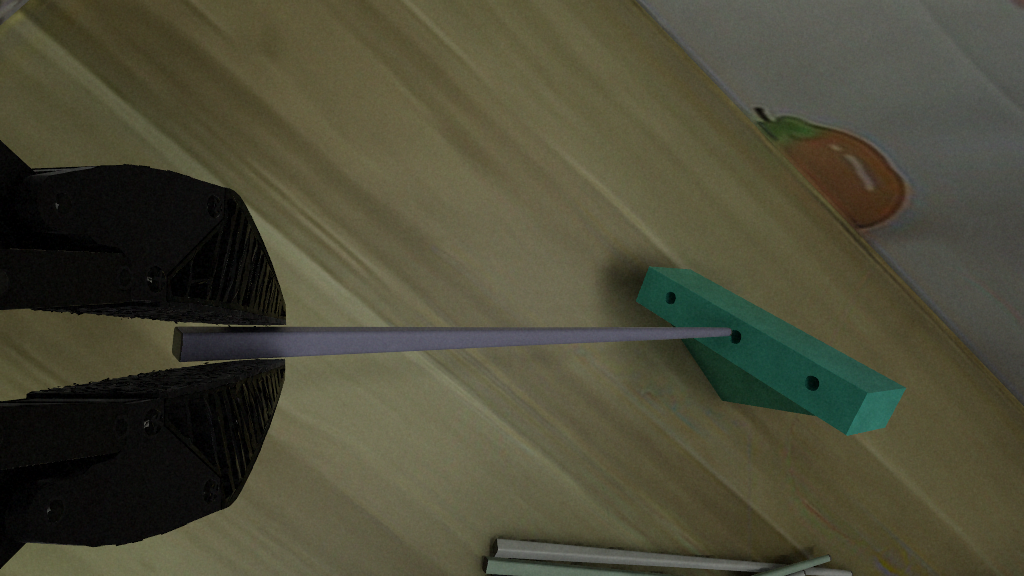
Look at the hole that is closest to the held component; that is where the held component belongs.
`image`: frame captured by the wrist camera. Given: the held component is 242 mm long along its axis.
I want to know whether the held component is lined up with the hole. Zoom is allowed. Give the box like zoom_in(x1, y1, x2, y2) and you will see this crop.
zoom_in(650, 290, 750, 390)
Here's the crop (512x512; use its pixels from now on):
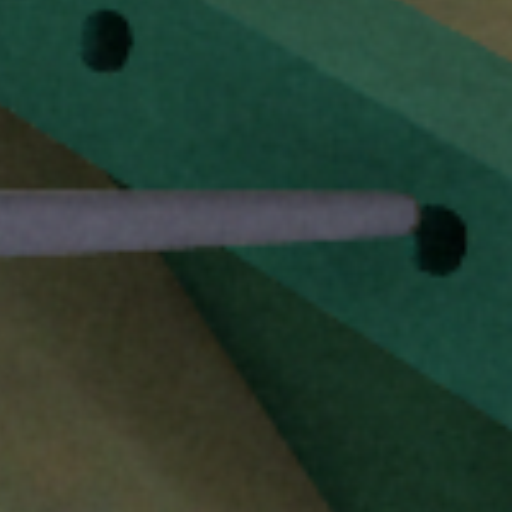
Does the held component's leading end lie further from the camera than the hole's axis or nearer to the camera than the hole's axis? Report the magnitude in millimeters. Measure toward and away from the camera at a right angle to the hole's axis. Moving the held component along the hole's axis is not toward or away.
1.8 mm nearer
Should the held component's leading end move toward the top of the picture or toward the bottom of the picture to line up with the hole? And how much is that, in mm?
2.5 mm down
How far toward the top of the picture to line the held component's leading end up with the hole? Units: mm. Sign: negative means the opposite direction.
-2.5
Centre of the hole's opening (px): (435, 240)
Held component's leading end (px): (403, 214)
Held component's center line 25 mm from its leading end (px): (239, 217)
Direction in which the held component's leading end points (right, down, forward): [0.76, 0.03, 0.64]
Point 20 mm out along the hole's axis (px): (308, 244)
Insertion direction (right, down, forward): [0.77, 0.03, 0.64]
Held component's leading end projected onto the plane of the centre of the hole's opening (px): (451, 213)
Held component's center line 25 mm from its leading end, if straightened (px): (237, 217)
